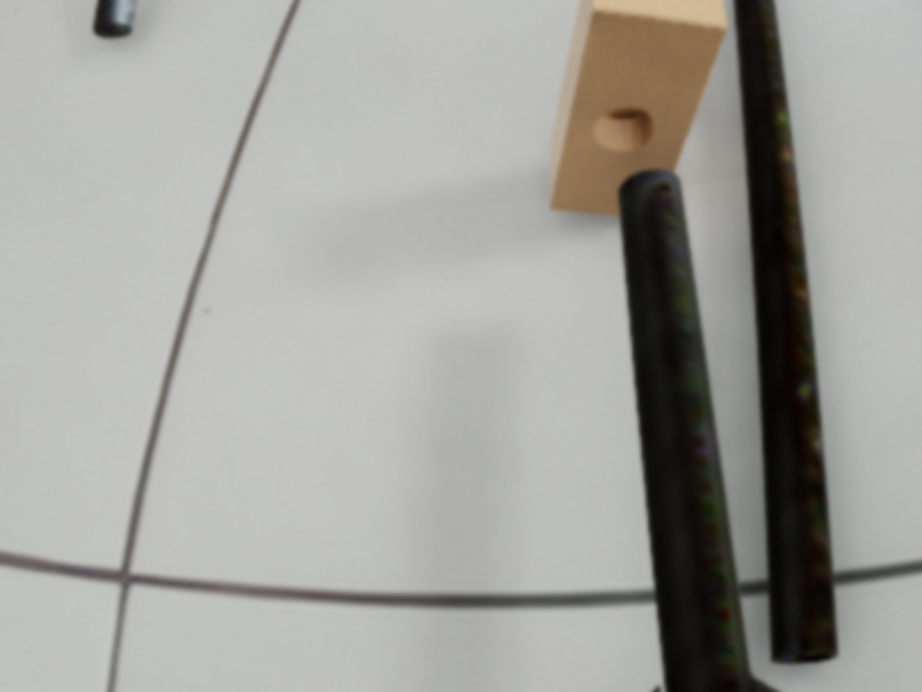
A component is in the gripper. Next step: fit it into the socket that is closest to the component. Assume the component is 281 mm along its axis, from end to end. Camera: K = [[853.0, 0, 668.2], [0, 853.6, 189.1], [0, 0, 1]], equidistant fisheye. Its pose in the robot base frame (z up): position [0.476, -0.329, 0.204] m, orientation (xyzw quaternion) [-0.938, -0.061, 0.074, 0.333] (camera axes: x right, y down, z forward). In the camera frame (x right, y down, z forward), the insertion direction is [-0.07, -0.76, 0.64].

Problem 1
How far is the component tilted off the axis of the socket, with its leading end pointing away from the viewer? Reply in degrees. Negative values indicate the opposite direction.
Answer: 1

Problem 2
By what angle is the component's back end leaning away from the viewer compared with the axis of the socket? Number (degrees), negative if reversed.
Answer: -1

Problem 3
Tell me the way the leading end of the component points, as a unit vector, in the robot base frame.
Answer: [-0.26, 0.96, -0.02]

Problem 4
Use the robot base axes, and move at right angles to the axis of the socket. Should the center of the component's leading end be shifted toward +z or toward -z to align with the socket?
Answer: -z

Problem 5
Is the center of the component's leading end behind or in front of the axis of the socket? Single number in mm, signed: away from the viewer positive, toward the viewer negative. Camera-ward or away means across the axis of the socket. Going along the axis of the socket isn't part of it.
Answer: -3.7

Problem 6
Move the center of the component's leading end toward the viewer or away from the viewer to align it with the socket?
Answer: Away

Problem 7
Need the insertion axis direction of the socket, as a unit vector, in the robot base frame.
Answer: [-0.24, 0.97, 0.00]

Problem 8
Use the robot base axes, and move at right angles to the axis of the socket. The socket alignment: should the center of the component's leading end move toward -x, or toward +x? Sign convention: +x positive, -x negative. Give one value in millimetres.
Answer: -6.6

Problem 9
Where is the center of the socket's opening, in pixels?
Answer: (624, 129)

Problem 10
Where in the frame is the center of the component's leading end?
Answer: (650, 189)

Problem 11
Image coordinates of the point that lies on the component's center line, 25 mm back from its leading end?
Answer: (658, 260)

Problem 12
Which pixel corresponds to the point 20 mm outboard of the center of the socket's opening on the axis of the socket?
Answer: (626, 179)

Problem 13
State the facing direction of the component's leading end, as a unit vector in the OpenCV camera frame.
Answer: [-0.10, -0.75, 0.66]

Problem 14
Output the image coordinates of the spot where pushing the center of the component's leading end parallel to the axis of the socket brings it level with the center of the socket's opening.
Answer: (644, 119)

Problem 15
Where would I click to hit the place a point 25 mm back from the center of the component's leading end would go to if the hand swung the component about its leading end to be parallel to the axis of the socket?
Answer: (656, 262)
